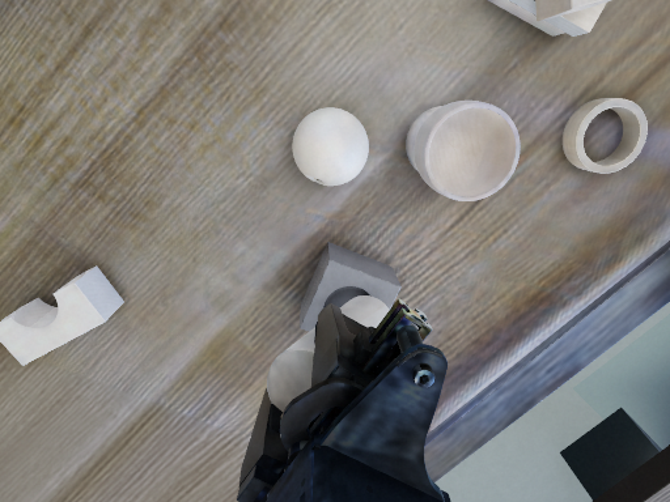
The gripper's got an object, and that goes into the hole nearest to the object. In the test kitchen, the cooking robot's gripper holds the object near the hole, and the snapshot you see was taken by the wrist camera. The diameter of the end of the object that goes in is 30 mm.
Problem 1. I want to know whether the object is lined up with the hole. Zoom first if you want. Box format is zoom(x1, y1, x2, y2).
zoom(260, 252, 510, 502)
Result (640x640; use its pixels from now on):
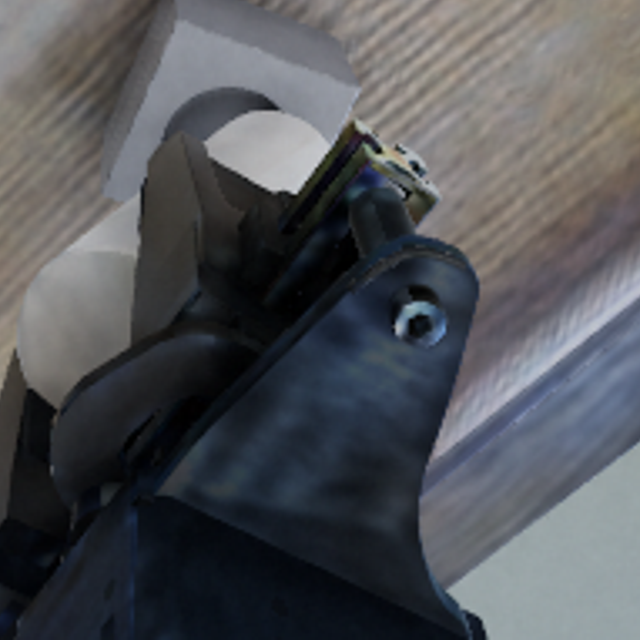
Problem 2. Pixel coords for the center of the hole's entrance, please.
(227, 148)
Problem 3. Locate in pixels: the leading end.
(271, 179)
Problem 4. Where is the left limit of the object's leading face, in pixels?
(205, 188)
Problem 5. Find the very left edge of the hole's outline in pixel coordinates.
(162, 161)
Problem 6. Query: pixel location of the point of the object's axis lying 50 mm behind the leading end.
(201, 256)
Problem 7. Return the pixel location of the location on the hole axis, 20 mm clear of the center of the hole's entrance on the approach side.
(234, 190)
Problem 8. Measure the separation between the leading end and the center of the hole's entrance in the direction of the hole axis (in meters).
0.0225 m
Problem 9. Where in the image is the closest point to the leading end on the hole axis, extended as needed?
(235, 195)
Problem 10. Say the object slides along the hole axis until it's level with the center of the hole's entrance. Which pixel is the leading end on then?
(260, 133)
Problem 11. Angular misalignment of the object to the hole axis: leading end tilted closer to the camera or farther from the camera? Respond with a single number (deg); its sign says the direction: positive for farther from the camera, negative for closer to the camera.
16
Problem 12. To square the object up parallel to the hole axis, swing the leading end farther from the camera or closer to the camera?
Closer
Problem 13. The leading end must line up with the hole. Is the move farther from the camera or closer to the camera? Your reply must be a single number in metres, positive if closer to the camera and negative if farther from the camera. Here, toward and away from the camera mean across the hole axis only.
-0.0021
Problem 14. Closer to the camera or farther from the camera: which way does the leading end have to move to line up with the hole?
Farther
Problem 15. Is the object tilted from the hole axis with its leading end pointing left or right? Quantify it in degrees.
Right, 17 degrees
